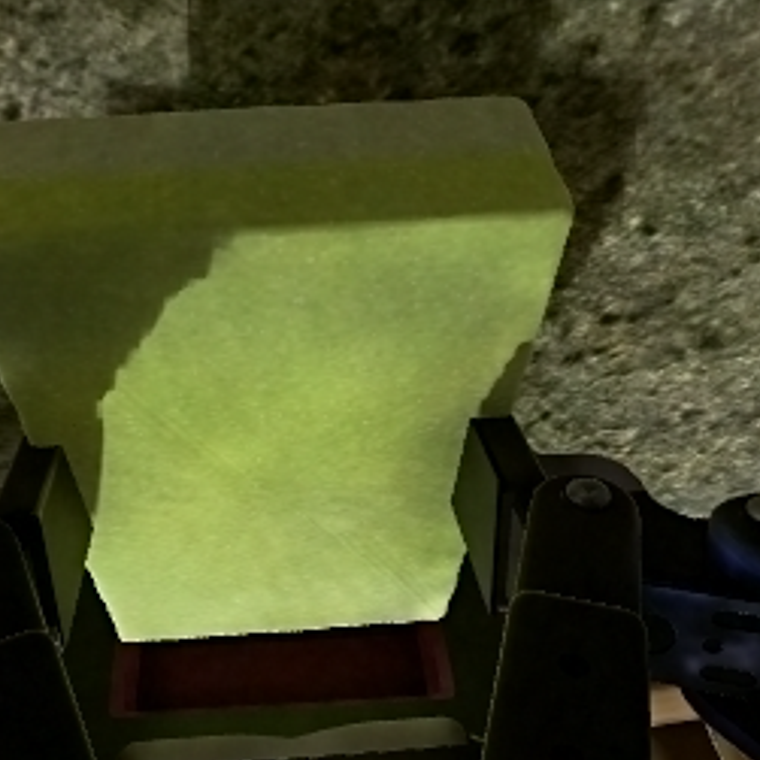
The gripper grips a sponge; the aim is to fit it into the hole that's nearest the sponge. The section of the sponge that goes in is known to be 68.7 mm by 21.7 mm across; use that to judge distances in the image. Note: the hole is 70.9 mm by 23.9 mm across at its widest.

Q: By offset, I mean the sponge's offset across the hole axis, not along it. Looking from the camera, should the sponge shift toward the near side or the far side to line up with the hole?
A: Near side
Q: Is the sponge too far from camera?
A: Yes
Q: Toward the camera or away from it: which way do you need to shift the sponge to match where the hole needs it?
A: Toward
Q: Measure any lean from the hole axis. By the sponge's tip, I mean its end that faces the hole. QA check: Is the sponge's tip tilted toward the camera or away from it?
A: The tip is tilted 8° away from the camera.
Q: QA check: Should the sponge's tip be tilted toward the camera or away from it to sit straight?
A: The tip should be tilted 8° toward the camera.
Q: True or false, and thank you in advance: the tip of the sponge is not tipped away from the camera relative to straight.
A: False
